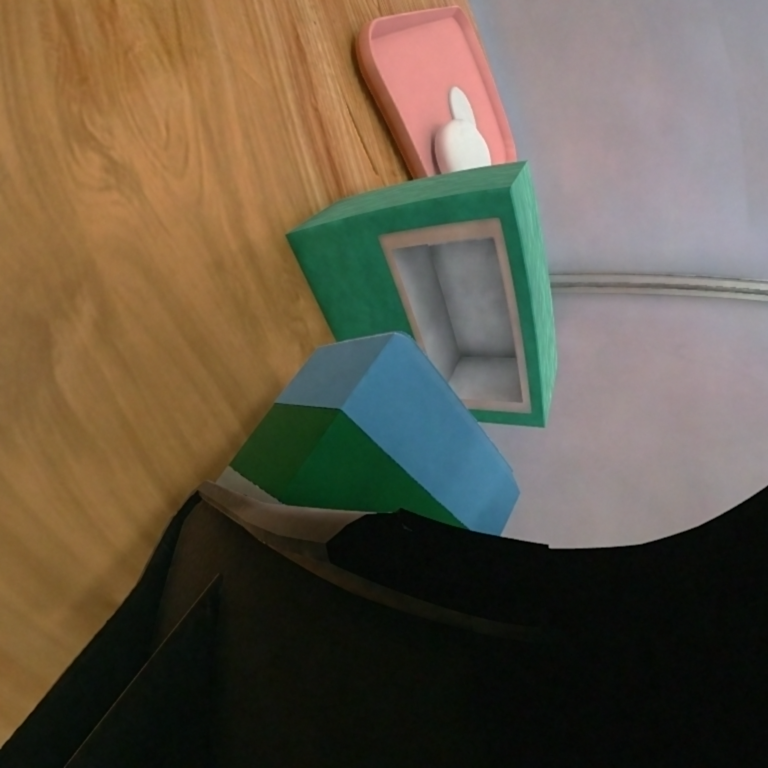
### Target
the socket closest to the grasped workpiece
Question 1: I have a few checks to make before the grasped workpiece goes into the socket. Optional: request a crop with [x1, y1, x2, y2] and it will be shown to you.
[330, 160, 740, 570]
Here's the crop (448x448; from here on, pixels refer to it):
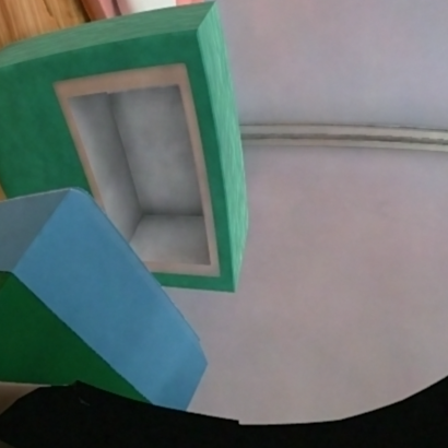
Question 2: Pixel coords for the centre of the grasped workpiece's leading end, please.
(114, 274)
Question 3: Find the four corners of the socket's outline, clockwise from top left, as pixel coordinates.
(66, 97), (178, 83), (211, 265), (121, 259)
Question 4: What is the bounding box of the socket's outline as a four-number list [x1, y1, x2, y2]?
[66, 83, 211, 265]
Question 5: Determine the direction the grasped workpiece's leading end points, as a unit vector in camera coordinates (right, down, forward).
[0.51, -0.75, 0.41]
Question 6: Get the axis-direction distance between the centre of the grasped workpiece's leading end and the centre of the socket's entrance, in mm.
40.3 mm
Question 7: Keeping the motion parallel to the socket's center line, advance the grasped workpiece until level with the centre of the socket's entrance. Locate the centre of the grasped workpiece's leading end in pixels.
(157, 183)
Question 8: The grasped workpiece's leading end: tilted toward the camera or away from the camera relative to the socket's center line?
toward
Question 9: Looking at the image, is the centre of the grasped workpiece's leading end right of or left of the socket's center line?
right
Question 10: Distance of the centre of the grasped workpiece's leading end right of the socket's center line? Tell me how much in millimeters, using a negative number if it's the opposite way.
2.7
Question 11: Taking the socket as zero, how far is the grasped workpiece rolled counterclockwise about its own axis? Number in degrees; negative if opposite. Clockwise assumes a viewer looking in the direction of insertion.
15.9
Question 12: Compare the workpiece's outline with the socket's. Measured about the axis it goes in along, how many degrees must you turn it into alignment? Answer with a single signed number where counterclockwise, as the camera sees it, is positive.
-15.9 degrees
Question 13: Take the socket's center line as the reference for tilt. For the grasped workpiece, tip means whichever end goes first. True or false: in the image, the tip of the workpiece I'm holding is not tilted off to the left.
True
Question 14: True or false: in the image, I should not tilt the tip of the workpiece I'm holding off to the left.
False
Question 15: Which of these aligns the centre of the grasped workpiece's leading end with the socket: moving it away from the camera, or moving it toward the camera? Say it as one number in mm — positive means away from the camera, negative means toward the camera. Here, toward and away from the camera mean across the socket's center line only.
3.1
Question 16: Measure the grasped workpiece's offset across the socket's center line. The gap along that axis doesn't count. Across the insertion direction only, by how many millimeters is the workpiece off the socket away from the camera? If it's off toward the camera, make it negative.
-3.1 mm
